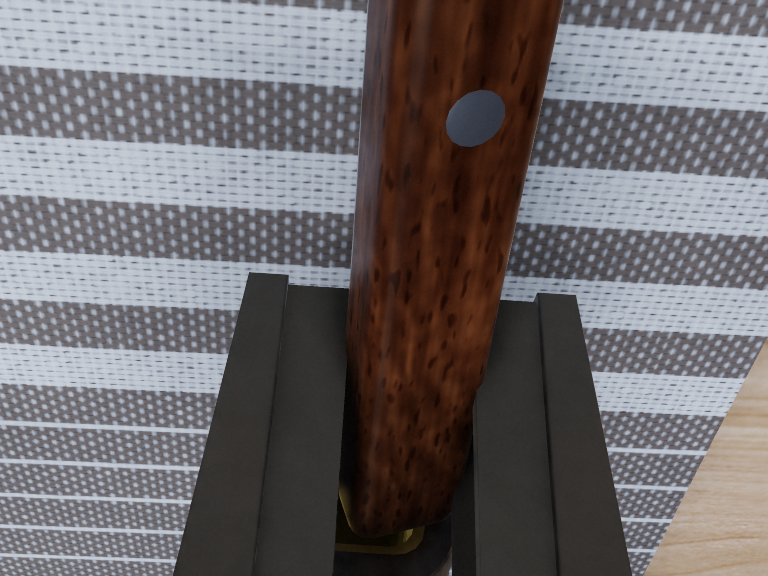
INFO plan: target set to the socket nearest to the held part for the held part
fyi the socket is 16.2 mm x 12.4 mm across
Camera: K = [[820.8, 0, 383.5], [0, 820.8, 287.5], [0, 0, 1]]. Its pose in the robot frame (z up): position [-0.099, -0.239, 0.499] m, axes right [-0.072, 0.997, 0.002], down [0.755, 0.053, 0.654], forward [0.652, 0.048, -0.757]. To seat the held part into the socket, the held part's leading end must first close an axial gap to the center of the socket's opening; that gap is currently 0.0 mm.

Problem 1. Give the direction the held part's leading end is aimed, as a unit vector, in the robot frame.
[1.00, 0.00, 0.00]
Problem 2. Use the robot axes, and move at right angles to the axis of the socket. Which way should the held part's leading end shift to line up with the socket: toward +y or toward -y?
-y
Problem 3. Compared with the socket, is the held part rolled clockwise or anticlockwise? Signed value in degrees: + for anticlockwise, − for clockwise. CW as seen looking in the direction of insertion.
+19
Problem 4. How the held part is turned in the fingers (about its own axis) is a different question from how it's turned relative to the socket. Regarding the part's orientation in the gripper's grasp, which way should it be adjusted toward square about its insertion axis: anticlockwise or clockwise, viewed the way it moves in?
Clockwise
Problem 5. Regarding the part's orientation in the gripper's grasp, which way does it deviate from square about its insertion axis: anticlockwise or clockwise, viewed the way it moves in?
Anticlockwise
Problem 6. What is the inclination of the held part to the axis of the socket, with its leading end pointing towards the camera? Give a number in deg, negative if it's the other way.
0
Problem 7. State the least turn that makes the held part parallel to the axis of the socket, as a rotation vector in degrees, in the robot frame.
[0, 0, 0]
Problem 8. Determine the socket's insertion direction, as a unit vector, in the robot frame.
[1.00, 0.00, 0.00]
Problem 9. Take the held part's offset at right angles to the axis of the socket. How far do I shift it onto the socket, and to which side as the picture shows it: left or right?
5.5 mm to the left
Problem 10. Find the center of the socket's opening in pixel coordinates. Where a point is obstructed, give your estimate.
(354, 503)
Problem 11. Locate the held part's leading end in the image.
(394, 508)
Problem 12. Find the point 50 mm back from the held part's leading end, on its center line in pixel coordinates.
(435, 207)
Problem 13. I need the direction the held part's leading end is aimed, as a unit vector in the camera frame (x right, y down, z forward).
[-0.07, 0.75, 0.65]
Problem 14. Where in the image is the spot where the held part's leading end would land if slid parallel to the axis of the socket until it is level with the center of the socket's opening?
(394, 508)
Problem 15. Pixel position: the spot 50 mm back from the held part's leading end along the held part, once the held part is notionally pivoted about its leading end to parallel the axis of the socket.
(436, 206)
